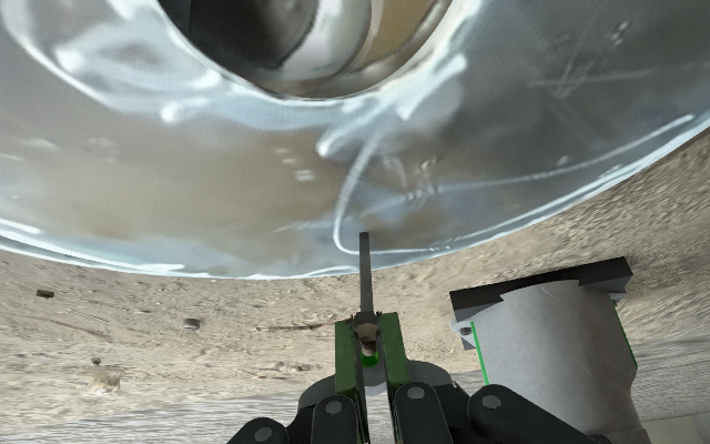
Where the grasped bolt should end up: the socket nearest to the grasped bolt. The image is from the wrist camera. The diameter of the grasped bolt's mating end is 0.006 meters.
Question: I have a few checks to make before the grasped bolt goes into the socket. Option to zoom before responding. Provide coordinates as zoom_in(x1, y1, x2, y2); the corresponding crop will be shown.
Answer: zoom_in(300, 300, 420, 420)
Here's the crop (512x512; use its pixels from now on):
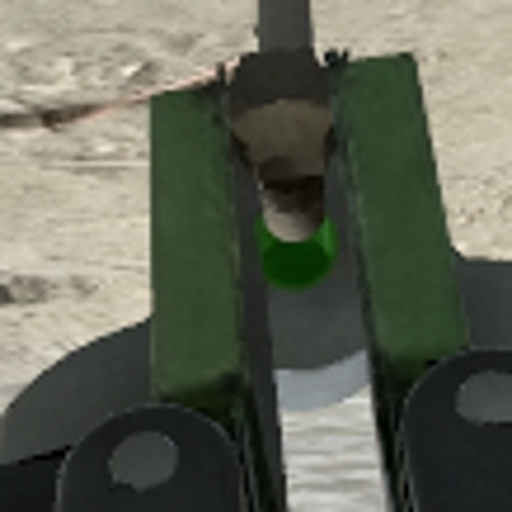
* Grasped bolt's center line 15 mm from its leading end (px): x=287, y=149
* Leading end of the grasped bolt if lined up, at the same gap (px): x=289, y=188
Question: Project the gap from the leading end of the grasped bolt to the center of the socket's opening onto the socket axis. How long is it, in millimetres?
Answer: Can't tell exactly from nearly end-on: roughly 16 to 37 mm. A look from the side would help.
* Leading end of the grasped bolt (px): x=294, y=213
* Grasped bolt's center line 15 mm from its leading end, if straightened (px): x=291, y=172
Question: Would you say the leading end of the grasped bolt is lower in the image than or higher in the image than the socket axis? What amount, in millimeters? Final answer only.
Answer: 2.3 mm lower
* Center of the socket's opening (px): x=293, y=244
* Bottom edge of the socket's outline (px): x=294, y=286
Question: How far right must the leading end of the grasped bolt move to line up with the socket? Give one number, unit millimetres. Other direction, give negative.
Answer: -0.4
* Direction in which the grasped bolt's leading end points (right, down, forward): [0.07, 0.62, 0.78]
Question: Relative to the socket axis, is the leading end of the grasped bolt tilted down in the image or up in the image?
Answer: Down
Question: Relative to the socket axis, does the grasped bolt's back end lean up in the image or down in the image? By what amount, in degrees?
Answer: 8° up
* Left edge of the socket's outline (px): x=254, y=245
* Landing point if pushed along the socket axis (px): x=298, y=266
